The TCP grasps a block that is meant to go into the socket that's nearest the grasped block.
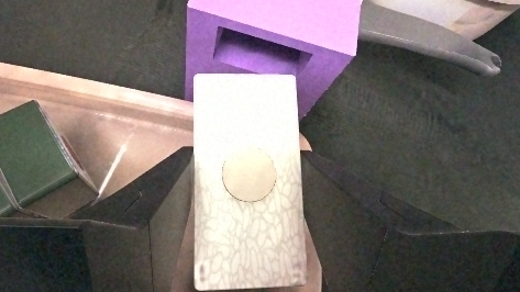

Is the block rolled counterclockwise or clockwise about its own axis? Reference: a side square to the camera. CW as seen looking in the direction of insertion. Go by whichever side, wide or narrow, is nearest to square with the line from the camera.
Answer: Clockwise

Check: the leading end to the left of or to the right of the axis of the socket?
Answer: Left

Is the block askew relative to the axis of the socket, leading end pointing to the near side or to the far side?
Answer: Near side

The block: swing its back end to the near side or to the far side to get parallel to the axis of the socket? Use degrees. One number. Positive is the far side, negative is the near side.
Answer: -14

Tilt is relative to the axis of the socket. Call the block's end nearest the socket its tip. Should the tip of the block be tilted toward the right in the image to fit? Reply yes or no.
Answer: yes

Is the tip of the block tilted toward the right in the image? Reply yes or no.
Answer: no

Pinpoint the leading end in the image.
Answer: [241, 82]

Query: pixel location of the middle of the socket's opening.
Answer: [259, 57]

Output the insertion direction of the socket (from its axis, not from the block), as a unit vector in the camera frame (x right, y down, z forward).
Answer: [0.25, -0.87, 0.43]

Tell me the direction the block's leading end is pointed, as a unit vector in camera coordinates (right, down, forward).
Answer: [-0.02, -0.98, 0.20]

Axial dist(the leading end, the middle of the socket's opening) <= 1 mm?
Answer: No

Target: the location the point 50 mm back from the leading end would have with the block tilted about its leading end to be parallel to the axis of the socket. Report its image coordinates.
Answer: [205, 210]

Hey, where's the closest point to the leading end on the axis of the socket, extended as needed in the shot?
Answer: [251, 85]

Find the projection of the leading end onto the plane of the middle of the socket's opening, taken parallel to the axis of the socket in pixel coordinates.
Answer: [249, 54]
